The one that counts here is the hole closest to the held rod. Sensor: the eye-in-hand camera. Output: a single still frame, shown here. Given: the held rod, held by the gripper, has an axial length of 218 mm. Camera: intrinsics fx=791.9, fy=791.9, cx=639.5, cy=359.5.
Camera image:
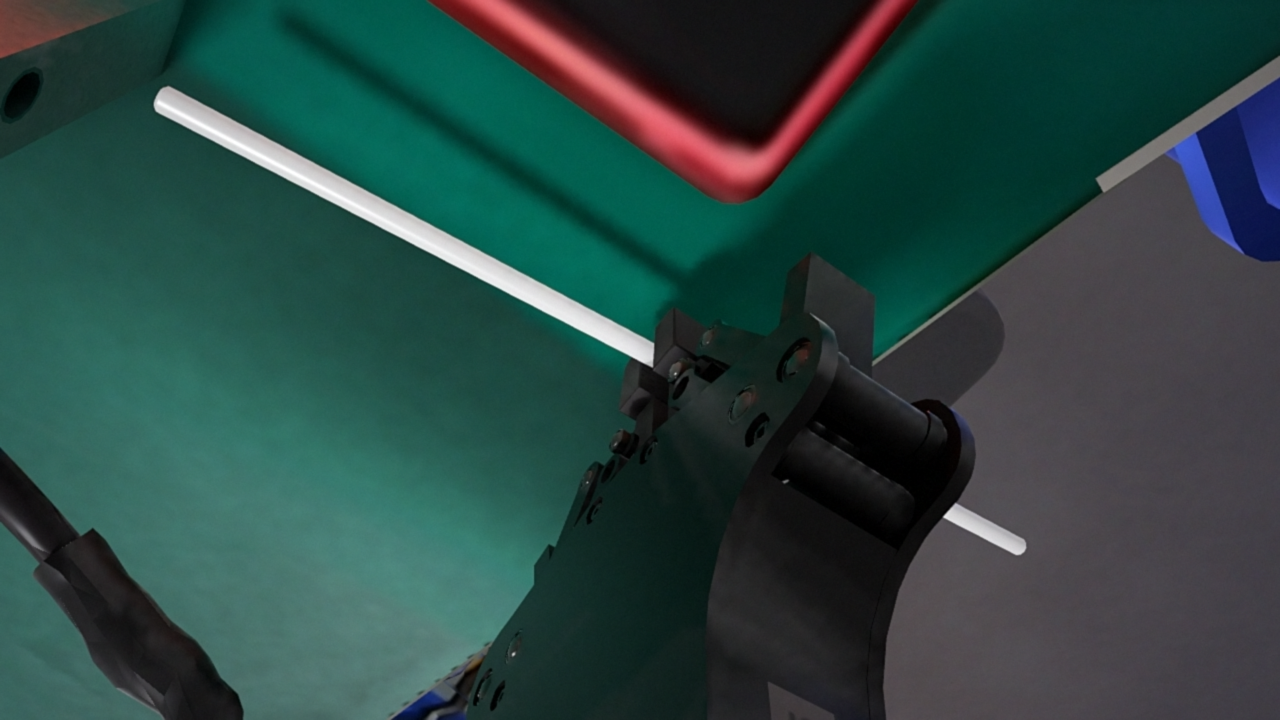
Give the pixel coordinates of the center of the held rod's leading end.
(159, 97)
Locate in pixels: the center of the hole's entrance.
(22, 95)
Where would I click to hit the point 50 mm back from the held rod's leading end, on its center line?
(441, 244)
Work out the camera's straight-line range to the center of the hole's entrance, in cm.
14.6 cm
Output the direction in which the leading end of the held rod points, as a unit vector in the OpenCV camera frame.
[-0.82, -0.42, -0.38]
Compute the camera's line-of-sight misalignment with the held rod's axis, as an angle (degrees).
78°
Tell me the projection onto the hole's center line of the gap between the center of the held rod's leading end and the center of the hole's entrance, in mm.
10 mm
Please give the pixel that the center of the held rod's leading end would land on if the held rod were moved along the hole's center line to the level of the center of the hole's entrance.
(92, 59)
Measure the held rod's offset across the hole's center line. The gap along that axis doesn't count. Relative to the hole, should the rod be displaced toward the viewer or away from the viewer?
Toward the viewer
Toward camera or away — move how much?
14 mm toward the camera.
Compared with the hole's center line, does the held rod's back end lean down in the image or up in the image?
Up
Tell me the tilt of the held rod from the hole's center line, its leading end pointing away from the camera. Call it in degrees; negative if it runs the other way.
-3
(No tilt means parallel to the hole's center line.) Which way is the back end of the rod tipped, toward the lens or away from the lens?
Away from the lens
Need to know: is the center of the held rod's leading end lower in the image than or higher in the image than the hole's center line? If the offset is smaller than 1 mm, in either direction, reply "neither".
Higher
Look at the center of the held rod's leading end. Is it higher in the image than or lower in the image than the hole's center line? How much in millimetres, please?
Higher, 10 mm
